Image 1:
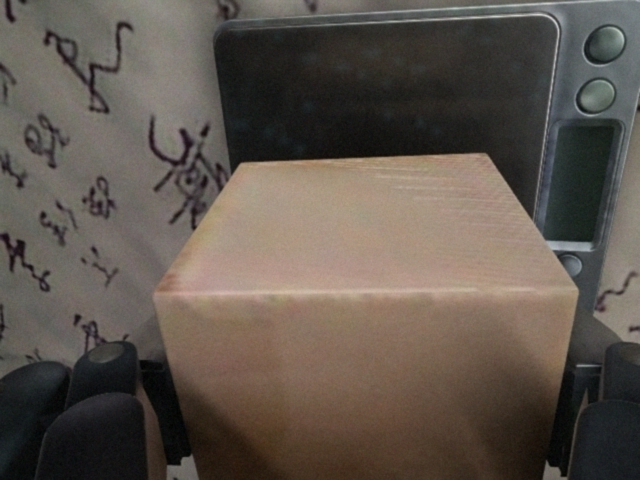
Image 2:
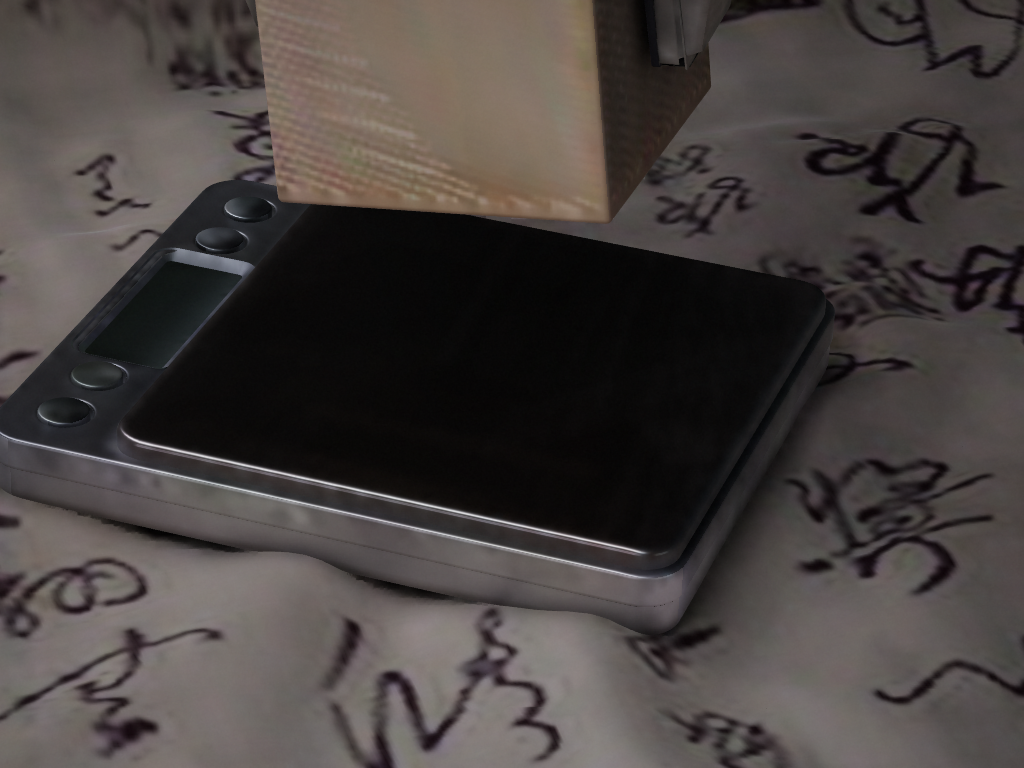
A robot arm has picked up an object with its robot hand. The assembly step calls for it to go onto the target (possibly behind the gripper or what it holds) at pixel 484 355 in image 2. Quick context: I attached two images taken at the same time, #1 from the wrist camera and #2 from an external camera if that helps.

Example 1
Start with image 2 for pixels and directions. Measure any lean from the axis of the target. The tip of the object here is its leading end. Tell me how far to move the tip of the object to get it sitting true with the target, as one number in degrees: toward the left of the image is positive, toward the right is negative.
7°
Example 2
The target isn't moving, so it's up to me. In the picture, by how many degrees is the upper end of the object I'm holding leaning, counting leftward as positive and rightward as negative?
7°
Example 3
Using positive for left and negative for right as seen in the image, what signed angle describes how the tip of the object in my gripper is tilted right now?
-7°
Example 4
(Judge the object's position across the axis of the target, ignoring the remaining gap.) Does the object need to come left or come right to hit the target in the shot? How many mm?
Left, 0.7 mm
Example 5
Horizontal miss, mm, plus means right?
0.7 mm
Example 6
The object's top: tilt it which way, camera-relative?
Toward the camera.
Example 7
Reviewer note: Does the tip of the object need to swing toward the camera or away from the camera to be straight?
The tip needs to swing 3° away from the camera.
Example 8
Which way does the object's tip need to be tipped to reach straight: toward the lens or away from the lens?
Away from the lens, by 3°.
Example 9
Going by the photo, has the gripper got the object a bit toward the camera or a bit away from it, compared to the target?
A bit away from the camera, 7.4 mm.
